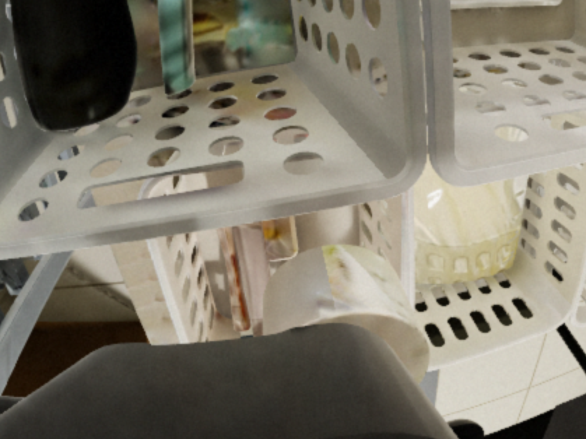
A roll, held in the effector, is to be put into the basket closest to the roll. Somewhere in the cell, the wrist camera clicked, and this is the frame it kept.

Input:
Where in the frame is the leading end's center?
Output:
(332, 303)
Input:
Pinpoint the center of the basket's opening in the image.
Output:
(290, 306)
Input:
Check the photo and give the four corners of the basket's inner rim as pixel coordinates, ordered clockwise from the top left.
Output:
(138, 180), (405, 147), (398, 381), (211, 409)
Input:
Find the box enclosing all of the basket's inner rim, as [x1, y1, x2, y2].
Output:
[138, 147, 405, 409]
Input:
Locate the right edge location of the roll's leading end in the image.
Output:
(401, 289)
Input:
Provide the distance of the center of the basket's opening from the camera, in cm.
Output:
22.5 cm
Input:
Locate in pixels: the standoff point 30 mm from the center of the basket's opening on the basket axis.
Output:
(298, 348)
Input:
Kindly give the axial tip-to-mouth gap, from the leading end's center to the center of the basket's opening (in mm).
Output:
25.9 mm
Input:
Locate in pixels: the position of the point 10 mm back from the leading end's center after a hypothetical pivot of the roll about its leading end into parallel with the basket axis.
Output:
(337, 318)
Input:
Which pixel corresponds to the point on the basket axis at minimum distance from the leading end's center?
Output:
(296, 342)
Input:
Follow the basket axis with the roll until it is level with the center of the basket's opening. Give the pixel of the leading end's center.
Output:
(323, 269)
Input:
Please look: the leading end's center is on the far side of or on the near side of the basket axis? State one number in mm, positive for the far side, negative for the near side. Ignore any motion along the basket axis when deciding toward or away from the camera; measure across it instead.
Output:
-18.7
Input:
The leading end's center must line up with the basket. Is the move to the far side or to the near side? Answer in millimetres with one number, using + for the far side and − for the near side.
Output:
18.7
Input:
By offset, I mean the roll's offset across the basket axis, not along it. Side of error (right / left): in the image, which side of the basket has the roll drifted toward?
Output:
Right
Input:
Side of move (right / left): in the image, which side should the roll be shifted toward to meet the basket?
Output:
Left
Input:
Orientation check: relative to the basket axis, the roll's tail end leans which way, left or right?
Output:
left
